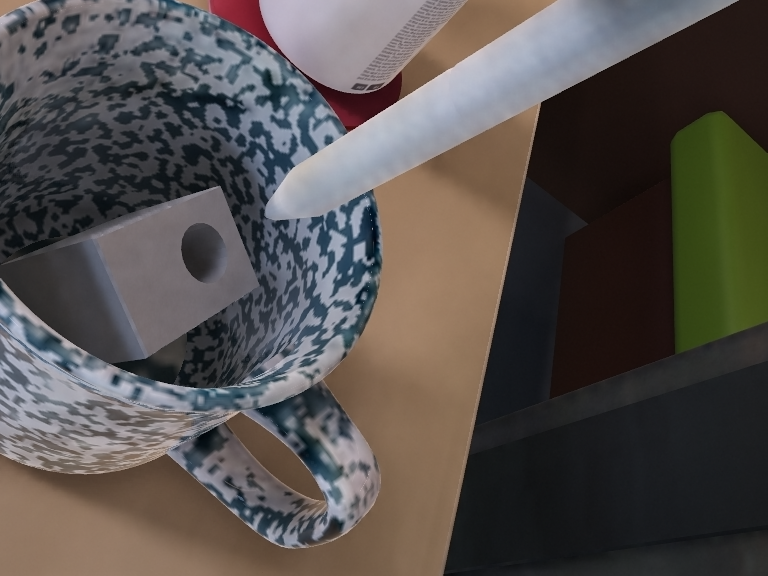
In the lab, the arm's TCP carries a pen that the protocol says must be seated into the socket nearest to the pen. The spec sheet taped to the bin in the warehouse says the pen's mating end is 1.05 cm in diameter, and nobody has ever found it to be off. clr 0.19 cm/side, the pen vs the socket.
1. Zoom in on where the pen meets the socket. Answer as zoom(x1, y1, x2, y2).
zoom(40, 0, 510, 470)
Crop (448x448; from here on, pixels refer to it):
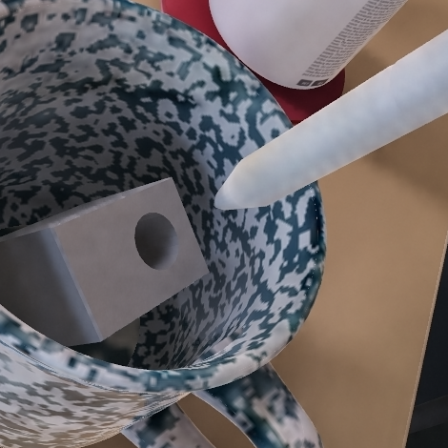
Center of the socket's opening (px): [157, 241]
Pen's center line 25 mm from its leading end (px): [282, 166]
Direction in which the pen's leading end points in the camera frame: [-0.63, 0.22, 0.74]
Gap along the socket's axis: 2.43 cm
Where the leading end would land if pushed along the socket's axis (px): [139, 225]
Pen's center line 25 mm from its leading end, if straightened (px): [310, 180]
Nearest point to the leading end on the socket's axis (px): [233, 222]
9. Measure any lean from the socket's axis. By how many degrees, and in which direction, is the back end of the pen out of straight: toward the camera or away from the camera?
15°, toward the camera
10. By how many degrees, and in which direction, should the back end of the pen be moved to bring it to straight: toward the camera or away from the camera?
15°, away from the camera
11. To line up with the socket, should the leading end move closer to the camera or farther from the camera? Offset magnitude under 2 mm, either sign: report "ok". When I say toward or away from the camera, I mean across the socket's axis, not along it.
Farther
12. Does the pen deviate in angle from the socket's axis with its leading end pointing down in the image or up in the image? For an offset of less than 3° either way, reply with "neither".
Down
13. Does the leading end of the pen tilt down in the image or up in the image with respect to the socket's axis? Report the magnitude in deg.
8° down
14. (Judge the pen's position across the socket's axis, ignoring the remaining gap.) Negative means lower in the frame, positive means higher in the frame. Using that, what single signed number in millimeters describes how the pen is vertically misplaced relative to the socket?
+4.8 mm
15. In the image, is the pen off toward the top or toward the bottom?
Top
